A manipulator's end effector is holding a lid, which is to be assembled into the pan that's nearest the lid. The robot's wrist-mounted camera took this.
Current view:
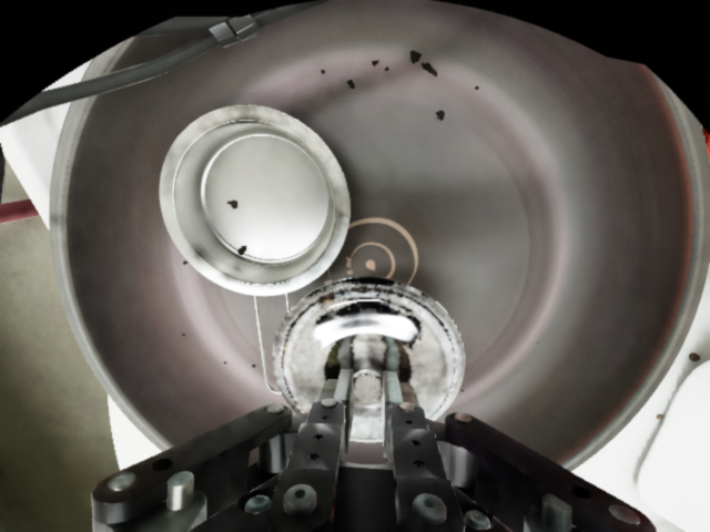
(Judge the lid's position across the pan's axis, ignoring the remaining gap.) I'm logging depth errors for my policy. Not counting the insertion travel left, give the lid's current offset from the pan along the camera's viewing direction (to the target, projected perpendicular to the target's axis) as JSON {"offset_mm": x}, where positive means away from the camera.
{"offset_mm": 32.5}
